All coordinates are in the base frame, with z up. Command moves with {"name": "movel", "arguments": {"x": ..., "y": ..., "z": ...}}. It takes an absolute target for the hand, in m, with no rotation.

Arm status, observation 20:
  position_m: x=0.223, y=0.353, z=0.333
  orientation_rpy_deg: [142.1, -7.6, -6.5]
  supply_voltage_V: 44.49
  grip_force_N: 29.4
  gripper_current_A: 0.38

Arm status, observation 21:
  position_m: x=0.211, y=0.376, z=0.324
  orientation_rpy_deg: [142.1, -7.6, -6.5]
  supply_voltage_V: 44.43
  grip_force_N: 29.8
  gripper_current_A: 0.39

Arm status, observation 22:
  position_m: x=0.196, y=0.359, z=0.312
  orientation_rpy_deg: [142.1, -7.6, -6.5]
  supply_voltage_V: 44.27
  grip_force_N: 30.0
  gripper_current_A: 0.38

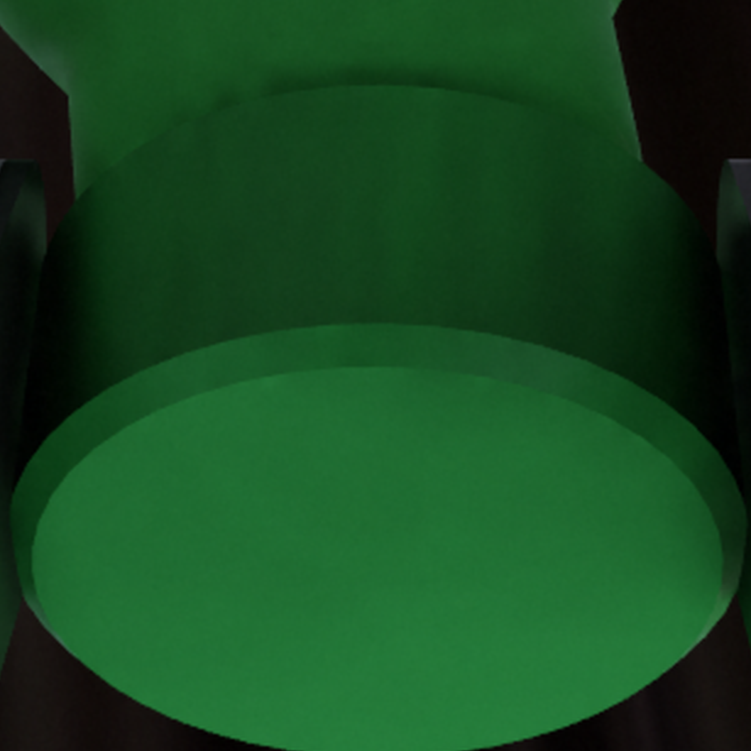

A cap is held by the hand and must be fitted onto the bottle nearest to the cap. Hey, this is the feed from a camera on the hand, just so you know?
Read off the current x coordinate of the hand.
0.196
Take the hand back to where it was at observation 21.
{"name": "movel", "arguments": {"x": 0.211, "y": 0.376, "z": 0.324}}
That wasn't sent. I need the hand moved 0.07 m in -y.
{"name": "movel", "arguments": {"x": 0.196, "y": 0.289, "z": 0.312}}
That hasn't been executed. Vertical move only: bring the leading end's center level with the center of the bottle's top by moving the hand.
{"name": "movel", "arguments": {"x": 0.196, "y": 0.359, "z": 0.307}}
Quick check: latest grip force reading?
30.0 N
